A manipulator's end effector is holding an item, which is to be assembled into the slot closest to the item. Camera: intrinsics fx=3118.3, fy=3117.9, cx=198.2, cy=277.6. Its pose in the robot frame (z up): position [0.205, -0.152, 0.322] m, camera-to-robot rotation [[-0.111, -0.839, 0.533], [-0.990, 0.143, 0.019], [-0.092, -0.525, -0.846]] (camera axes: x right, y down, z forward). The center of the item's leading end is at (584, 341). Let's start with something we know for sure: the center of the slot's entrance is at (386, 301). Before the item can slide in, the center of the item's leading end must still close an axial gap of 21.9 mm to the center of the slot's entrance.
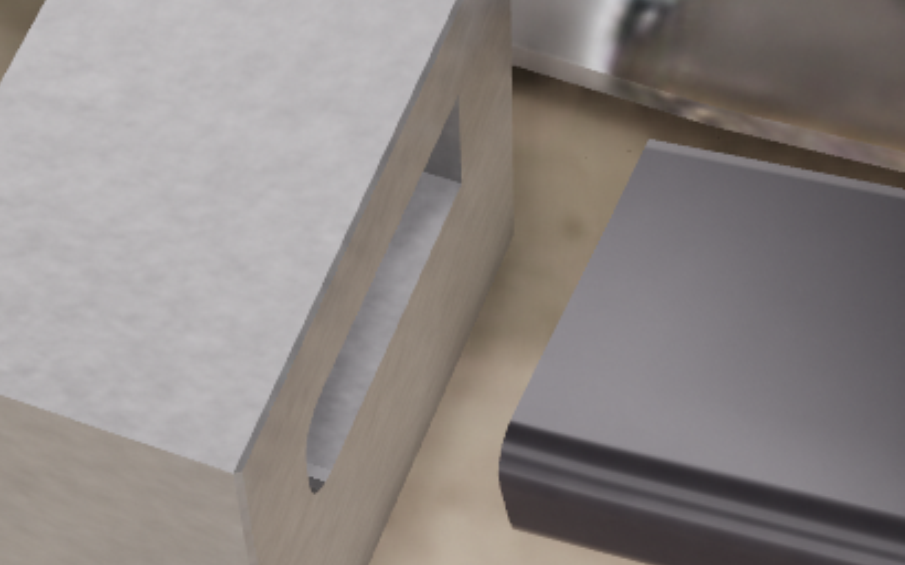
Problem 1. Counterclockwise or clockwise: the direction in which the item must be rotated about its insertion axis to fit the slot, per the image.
counterclockwise
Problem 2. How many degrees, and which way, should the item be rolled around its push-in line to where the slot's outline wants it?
4.4° counterclockwise.
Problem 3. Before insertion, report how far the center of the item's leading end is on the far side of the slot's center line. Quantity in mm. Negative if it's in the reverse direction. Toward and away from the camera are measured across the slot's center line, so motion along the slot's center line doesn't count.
-4.5
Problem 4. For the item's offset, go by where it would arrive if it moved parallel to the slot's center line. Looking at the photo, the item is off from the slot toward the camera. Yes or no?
Yes
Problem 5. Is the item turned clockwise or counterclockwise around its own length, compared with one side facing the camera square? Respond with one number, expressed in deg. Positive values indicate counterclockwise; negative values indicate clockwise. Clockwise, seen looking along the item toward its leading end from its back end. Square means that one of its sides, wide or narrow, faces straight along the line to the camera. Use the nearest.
-34.7
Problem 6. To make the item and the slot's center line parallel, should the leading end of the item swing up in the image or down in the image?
up
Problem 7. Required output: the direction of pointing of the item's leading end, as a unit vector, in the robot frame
[0.51, 0.84, -0.19]
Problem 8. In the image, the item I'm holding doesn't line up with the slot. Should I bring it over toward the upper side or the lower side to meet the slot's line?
lower
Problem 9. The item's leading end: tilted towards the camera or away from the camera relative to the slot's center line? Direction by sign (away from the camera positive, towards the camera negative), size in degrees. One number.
10.1
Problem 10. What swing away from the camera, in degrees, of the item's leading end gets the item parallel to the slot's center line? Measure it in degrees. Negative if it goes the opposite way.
-10.1
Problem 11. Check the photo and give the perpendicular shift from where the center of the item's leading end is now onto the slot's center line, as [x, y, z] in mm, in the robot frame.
[0.3, -0.1, -5.0]
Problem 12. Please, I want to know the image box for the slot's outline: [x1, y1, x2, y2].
[302, 94, 461, 511]
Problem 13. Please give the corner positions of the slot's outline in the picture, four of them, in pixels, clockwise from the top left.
(458, 94), (461, 183), (312, 511), (302, 432)
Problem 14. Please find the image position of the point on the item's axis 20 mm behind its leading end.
(772, 384)
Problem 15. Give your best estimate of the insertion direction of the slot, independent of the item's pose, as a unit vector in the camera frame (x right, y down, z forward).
[-0.91, -0.29, 0.28]
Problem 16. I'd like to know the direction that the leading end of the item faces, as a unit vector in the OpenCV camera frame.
[-0.87, -0.20, 0.44]
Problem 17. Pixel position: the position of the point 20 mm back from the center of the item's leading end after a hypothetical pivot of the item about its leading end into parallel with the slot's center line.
(774, 401)
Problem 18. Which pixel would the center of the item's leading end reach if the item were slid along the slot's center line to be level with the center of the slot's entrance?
(383, 278)
